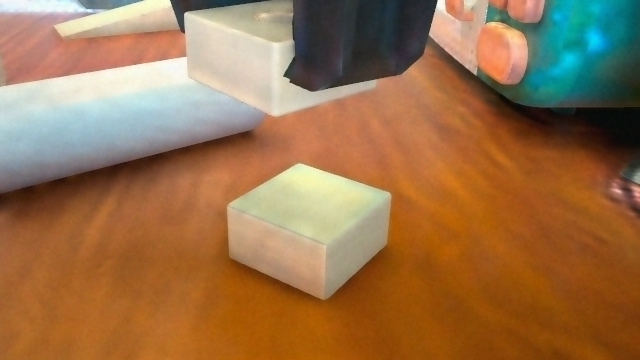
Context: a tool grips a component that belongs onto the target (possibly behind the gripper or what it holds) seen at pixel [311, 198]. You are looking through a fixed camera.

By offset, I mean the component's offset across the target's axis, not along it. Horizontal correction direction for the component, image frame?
right
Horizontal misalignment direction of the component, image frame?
left
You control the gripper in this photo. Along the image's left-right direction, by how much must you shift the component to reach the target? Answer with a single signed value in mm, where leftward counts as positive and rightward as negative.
-7.4 mm
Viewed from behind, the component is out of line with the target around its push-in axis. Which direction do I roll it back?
Counterclockwise
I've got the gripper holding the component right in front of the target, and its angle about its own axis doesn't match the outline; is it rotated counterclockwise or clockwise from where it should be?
It's rotated 12° clockwise from where it should be.
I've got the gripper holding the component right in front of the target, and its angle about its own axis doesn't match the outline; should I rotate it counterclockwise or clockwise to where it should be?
Rotate it 12° counterclockwise.
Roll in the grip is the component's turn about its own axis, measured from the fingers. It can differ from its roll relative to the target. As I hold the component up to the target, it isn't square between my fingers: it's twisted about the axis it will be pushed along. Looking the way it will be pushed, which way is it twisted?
Counterclockwise
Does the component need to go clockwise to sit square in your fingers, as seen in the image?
Yes
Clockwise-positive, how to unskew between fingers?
+3°
